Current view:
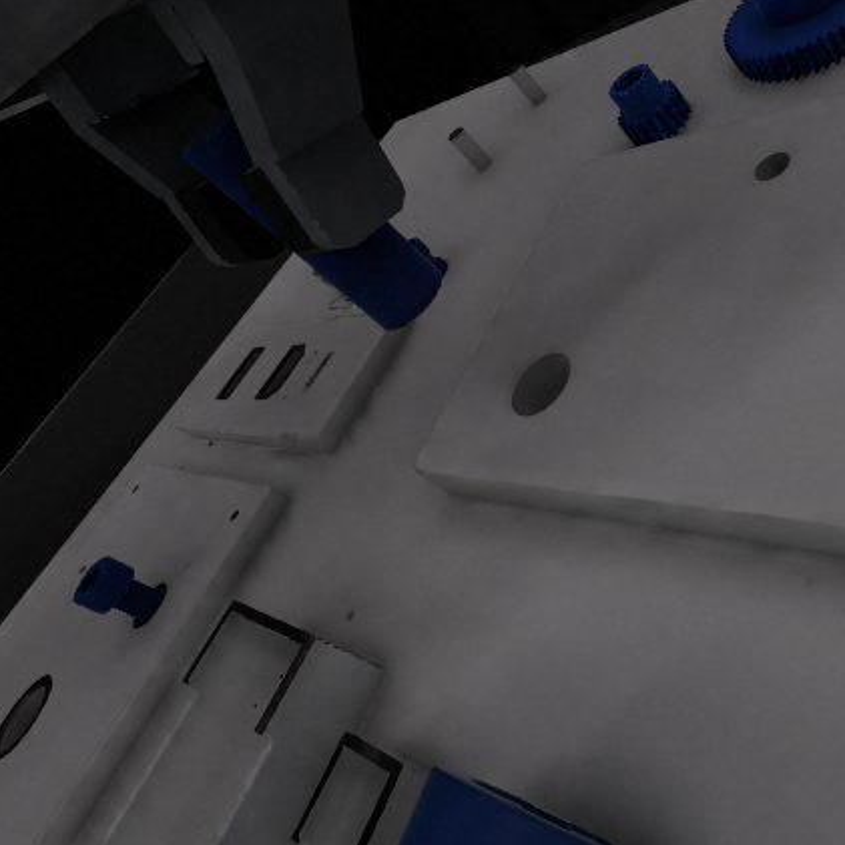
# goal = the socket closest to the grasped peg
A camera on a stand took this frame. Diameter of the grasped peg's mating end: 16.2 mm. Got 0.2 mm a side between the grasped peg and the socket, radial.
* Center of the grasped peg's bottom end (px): (413, 300)
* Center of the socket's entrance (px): (540, 383)
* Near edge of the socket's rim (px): (557, 397)
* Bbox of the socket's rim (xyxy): [511, 352, 570, 415]
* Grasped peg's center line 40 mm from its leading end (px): (261, 162)
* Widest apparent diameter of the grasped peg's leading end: 80 px
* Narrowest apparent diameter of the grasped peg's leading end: 31 px
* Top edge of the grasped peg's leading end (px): (441, 272)
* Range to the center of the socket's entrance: 17.8 cm
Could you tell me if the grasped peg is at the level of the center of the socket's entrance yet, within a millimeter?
No
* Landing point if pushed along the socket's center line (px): (519, 392)
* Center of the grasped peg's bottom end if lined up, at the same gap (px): (434, 289)
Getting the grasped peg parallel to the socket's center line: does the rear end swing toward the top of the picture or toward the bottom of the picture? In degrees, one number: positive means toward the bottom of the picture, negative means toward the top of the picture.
+1.5
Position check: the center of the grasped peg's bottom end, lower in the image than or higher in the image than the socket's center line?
Lower
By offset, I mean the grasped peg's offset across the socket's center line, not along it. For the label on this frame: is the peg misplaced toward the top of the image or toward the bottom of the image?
Bottom
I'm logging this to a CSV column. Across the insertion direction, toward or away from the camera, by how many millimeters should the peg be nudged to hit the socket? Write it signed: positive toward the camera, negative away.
3.9
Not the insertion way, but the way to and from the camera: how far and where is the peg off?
3.9 mm too far from the camera
